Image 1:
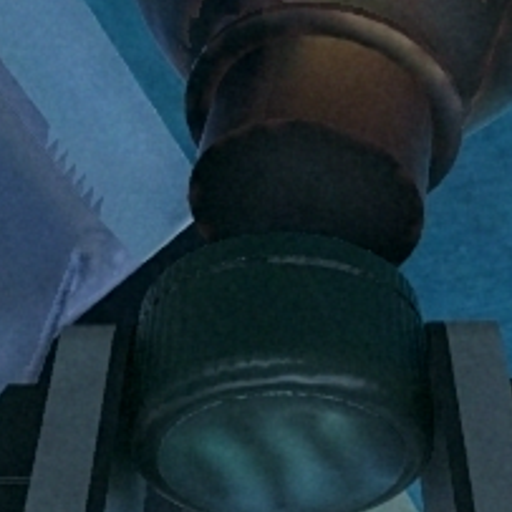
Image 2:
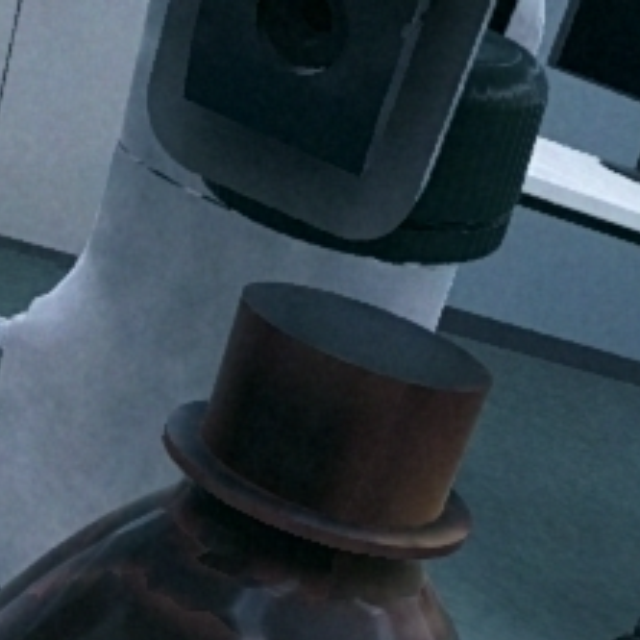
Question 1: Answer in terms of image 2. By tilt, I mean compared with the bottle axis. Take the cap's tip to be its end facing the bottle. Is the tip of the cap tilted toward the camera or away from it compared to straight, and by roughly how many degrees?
Away from the camera, 8°
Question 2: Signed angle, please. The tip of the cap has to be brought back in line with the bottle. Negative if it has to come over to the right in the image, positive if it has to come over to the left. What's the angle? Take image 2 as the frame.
7°
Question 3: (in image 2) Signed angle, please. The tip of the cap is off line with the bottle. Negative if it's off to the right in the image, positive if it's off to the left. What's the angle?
-7°
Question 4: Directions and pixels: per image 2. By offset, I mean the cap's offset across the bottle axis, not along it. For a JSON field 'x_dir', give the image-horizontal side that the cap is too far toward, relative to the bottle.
left
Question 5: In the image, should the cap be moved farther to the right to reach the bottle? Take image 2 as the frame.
Yes
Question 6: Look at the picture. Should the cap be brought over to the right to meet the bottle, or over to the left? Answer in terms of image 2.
right
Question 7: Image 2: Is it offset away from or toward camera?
Away
